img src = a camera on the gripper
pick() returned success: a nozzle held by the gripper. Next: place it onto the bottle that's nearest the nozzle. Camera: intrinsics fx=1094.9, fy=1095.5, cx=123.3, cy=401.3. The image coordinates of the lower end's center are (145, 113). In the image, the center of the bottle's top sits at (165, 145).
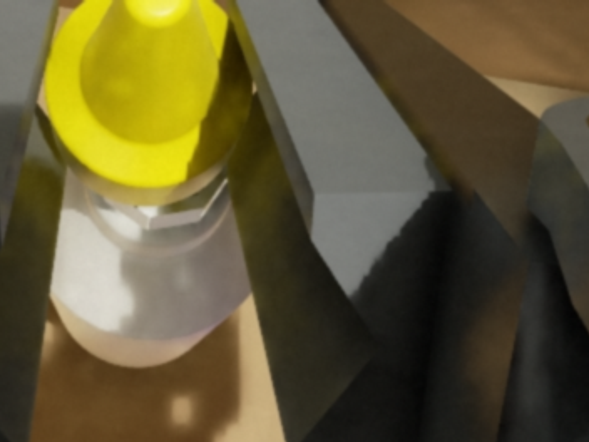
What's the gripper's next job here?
Move the nozzle 2.1 mm right and 3.3 mm down in the image. Then slide it straight on.
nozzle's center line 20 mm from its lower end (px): (152, 51)
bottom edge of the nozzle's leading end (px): (145, 208)
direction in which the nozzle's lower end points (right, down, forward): [-0.01, 0.01, 1.00]
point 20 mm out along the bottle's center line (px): (176, 89)

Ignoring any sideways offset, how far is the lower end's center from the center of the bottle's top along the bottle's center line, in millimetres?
Hard to tell when looking along the axis: roughly 0 to 6 mm. A side view would settle it.
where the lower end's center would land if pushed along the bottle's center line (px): (145, 114)
